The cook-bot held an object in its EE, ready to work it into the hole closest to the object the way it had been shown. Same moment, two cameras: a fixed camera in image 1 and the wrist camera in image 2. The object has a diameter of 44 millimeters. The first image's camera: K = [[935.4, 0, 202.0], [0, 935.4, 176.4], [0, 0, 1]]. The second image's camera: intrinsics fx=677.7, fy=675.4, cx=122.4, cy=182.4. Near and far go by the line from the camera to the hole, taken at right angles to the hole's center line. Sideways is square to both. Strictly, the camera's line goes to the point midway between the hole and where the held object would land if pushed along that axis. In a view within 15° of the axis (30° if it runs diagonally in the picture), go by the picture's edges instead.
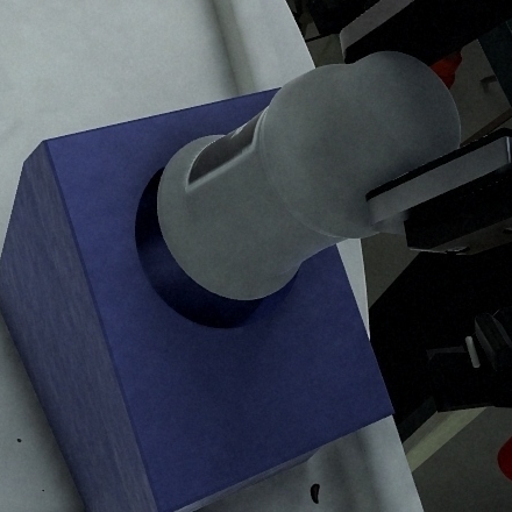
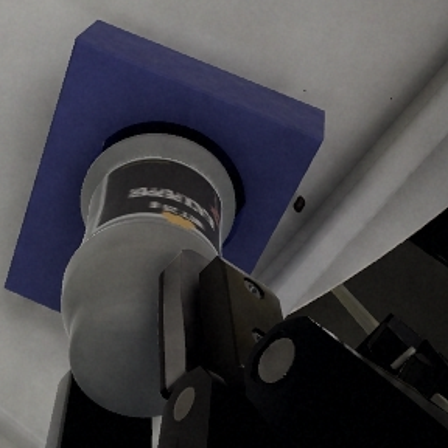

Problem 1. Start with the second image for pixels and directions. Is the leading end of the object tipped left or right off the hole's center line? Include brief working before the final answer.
Leading end at [157, 202]
50 mm back along its center line: [144, 308]
If it were straight, that would be at [109, 308]
The difference has a component of 32.6 px right
At about 4.49 px/mm, that's 32.6 / 4.49 = 7.3 mm
Its tail end leans asin(7.3 / 50) = 8° that way, so its leading end points left
Final answer: Left
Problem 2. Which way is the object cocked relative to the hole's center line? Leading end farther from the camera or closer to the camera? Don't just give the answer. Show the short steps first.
Leading end at [157, 202]
50 mm back along its center line: [144, 308]
If it were straight, that would be at [109, 308]
The difference has a component of 13.0 px closer to the camera
At about 3.43 px/mm, that's 13.0 / 3.43 = 3.8 mm
Its tail end leans asin(3.8 / 50) = 4° that way, so its leading end points farther from the camera
Final answer: Farther
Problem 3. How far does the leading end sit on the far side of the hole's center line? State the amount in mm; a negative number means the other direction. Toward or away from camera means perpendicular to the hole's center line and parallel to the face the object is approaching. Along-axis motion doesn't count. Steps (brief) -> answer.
The second image: leading end at [157, 202], hole at [163, 196]
The first image: leading end at [230, 217], hole at [221, 236]
Let g be the gap along the axis, d the offset away from the second image's camera, and s the offset to the right in the second image
s ≈ -0.8 mm
In the second image it looks 2.1 mm out along the axis: 0.51 g + 0.86 d = 2.1
In the first image it looks -3.3 mm across the axis (down is positive): 0.99 d + 0.15 s = -3.3
Solving: g = 9.5 mm, d = -3.2 mm
Final answer: -3.2
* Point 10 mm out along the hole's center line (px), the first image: [237, 228]
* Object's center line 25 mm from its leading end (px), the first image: [285, 185]
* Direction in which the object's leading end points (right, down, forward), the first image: [-0.50, 0.34, 0.80]
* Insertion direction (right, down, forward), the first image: [-0.40, 0.25, 0.88]
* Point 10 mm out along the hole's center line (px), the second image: [155, 212]
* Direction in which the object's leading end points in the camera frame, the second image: [0.10, -0.45, 0.89]
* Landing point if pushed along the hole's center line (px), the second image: [164, 187]
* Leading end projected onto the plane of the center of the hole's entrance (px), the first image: [215, 225]
